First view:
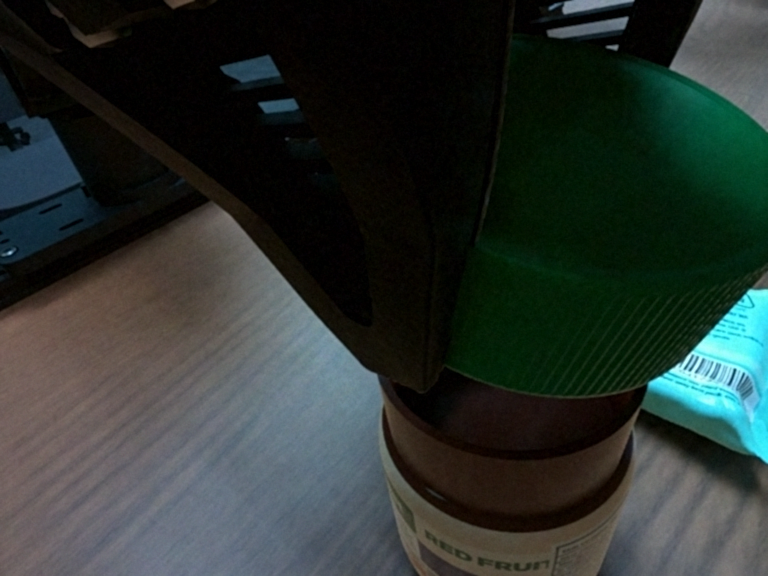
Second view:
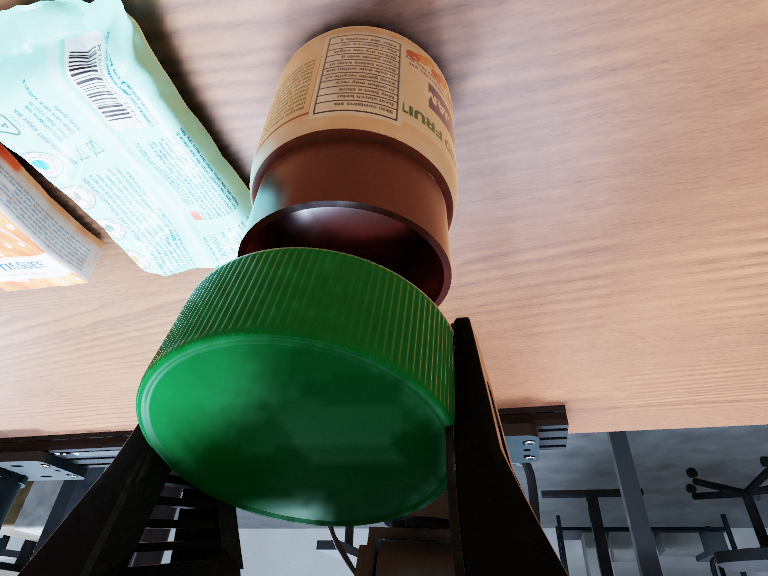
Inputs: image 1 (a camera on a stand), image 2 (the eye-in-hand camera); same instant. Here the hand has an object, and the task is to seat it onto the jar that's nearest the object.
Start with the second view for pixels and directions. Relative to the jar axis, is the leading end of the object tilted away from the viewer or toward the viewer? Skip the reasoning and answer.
away
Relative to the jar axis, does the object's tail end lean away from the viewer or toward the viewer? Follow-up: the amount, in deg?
14° toward
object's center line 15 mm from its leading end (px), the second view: [307, 412]
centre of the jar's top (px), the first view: [503, 340]
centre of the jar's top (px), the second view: [345, 279]
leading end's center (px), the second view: [320, 361]
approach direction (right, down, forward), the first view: [0.13, 0.77, 0.62]
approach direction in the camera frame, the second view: [0.05, -0.80, 0.59]
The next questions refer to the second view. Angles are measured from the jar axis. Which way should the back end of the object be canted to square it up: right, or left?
It should be canted right.
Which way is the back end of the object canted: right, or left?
It's canted left.
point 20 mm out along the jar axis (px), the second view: [337, 342]
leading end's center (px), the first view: [520, 238]
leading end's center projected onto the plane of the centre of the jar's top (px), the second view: [332, 278]
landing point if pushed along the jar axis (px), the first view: [514, 333]
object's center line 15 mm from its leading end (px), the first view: [546, 173]
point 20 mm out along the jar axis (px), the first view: [506, 269]
